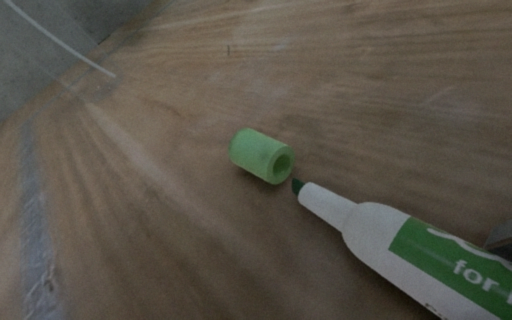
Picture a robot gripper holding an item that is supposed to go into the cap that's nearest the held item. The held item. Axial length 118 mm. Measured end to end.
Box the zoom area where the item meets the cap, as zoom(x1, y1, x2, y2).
zoom(260, 110, 390, 240)
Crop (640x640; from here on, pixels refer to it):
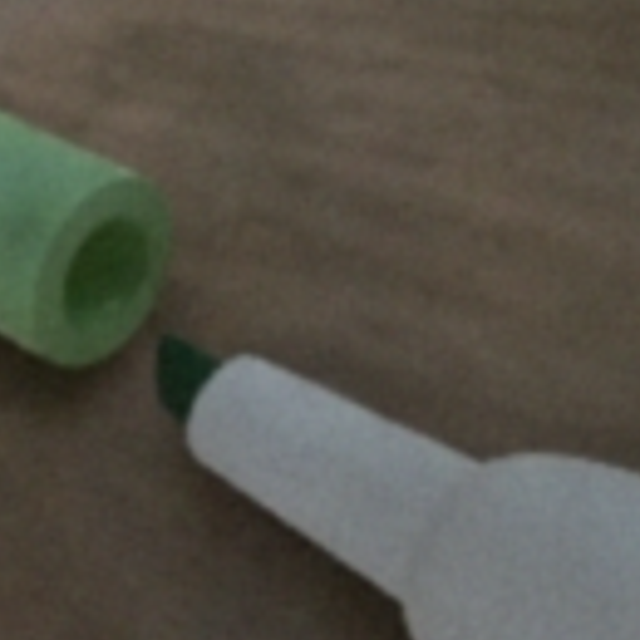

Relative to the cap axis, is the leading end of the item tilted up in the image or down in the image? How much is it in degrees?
Up, 0.9°

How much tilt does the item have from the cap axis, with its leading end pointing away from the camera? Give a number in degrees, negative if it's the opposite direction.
+1.7

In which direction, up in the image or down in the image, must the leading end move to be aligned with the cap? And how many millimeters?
Up, 3 mm

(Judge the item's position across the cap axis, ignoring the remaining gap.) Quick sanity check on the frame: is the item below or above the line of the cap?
Below

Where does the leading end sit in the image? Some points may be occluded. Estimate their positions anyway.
(156, 352)

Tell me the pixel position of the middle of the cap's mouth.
(107, 274)

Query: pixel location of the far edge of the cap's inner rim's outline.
(138, 291)

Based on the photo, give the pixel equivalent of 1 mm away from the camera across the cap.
7.6

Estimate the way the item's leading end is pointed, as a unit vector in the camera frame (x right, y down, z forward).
[-0.63, -0.36, 0.69]

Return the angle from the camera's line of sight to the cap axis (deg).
54.9°

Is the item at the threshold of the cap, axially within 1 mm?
No

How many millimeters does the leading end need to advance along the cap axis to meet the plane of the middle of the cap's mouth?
7 mm

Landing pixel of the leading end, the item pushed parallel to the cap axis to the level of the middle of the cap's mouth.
(90, 316)

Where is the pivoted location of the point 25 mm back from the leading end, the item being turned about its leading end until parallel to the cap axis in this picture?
(492, 536)

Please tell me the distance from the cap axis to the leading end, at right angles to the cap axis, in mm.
3 mm

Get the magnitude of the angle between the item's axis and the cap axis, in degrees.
2.0°
